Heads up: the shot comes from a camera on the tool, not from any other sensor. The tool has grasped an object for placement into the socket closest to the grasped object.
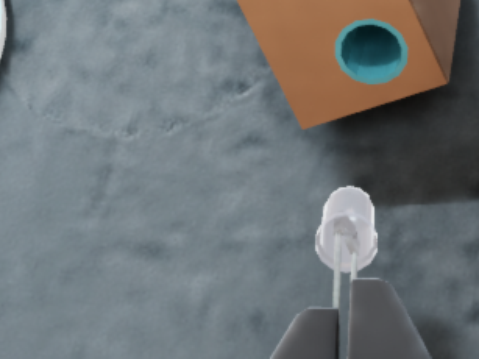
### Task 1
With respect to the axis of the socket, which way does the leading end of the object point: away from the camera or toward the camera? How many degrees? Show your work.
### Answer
If it were straight, the object would be seen about 36° from end-on
It's seen about 27° from end-on
Its rear end leans 36 - 27 = 9° toward the camera, so its leading end points away from the camera
Final answer: Away, 9°
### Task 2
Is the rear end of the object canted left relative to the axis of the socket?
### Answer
No
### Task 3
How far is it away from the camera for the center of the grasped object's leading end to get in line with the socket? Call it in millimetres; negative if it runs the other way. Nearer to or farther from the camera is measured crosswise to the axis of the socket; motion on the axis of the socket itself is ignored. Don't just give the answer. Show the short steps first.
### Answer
Leading end at (350, 201), socket at (371, 52)
Gap along the axis ≈ 12.4 mm
Pushed straight in, it lands at (366, 132)
Its miss has a component of 79.5 px away from the camera
Scale that way ≈ 8.3 px/mm
Offset = 79.5 / 8.3 = 9.6 mm
Final answer: -9.6
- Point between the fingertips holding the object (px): (345, 351)
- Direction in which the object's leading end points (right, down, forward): [0.01, -0.25, 0.97]
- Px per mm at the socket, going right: 9.7
